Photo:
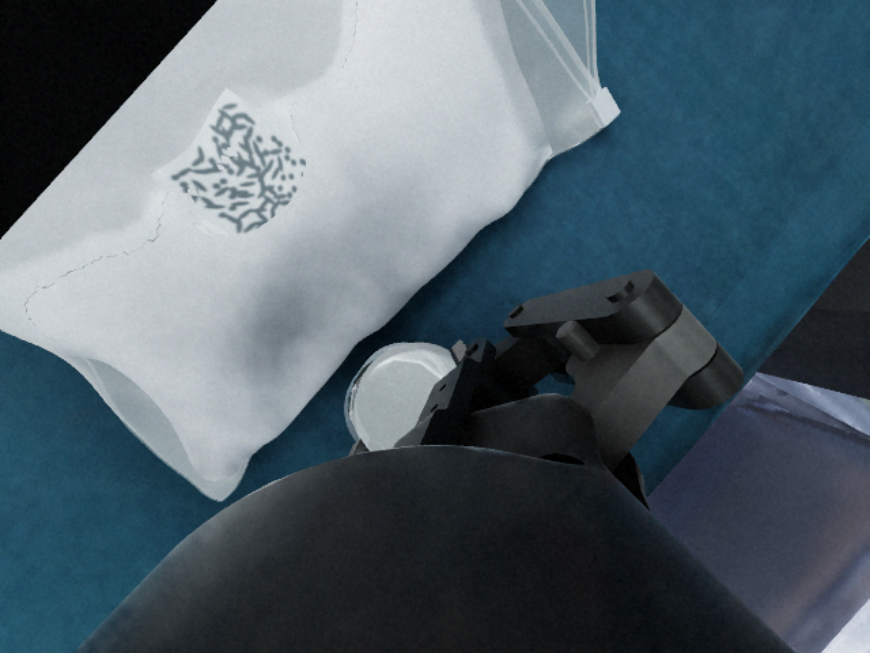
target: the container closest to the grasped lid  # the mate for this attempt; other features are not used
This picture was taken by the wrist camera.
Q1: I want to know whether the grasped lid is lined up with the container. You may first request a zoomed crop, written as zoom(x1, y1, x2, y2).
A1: zoom(270, 270, 510, 510)
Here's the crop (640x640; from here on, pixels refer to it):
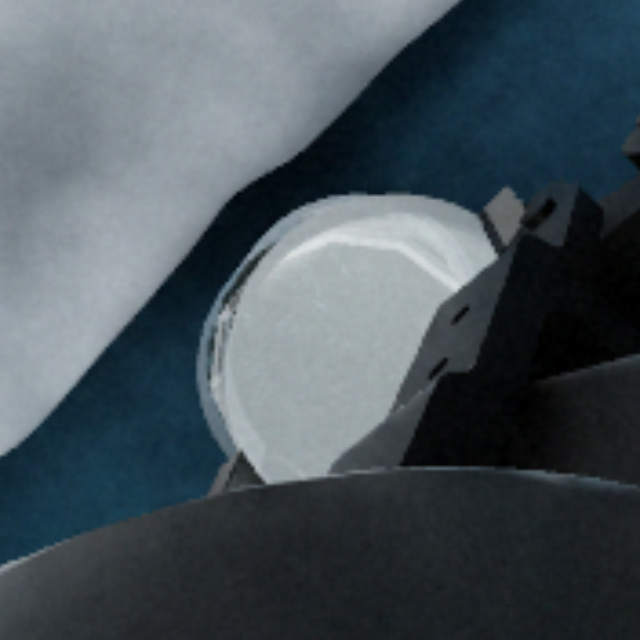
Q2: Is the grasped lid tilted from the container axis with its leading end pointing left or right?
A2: Left
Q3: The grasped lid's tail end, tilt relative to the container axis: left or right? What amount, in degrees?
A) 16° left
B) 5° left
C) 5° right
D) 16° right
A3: C
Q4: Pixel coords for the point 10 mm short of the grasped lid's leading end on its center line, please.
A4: (397, 373)
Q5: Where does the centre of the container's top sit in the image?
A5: (349, 369)
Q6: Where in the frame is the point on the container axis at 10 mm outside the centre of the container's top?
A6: (346, 389)
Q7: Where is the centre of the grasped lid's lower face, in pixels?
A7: (393, 349)
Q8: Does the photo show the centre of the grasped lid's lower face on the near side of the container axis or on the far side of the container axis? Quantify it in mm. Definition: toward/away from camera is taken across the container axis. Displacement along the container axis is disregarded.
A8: Near side, 5.2 mm
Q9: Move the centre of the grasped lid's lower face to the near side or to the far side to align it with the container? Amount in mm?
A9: Far side, 5.2 mm
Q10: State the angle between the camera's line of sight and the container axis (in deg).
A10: 18°
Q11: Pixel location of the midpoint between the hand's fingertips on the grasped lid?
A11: (409, 373)
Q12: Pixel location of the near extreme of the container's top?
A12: (363, 234)
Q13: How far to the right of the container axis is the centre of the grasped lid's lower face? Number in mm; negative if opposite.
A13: +7.1
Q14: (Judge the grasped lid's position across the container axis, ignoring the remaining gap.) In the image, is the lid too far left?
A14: No
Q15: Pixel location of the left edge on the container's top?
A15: (210, 356)
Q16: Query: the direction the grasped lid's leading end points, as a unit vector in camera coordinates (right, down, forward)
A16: [-0.12, -0.19, 0.98]
